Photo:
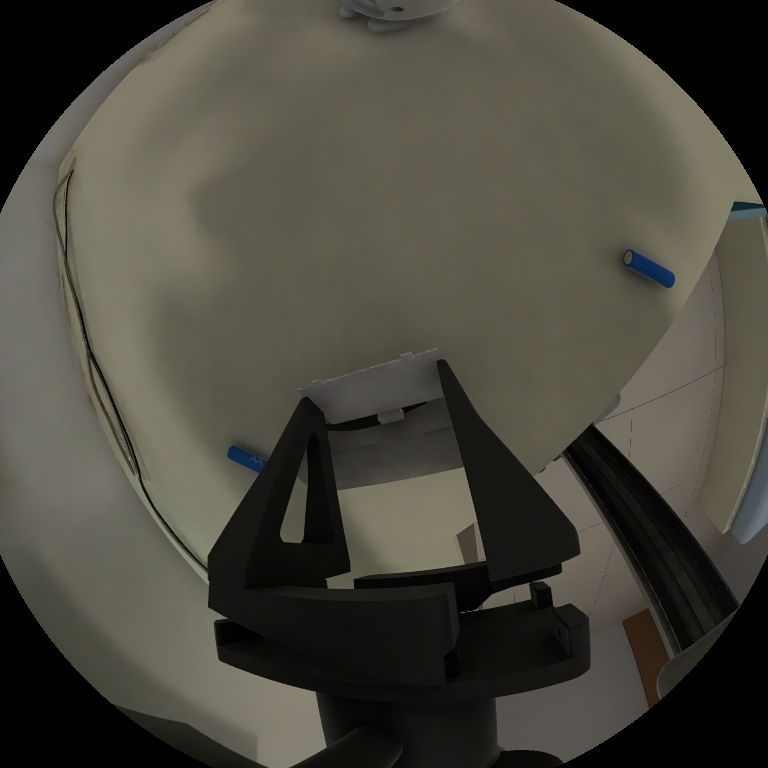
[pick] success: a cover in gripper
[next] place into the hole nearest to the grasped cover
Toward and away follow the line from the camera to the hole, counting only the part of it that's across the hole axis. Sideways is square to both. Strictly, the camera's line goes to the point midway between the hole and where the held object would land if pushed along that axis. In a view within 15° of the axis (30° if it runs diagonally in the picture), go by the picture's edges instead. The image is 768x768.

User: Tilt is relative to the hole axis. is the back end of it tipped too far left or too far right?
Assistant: left

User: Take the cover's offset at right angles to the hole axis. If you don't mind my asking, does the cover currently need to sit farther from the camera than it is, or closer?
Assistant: farther

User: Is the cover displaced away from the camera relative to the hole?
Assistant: No

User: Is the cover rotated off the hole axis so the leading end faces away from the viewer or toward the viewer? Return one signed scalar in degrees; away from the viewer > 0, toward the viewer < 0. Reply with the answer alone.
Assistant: 10

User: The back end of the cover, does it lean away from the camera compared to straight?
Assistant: No
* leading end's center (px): (392, 417)
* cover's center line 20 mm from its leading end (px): (377, 395)
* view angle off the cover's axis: 34°
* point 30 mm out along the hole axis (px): (339, 377)
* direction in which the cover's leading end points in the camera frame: [0.34, 0.55, 0.76]
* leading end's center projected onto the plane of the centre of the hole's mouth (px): (395, 423)
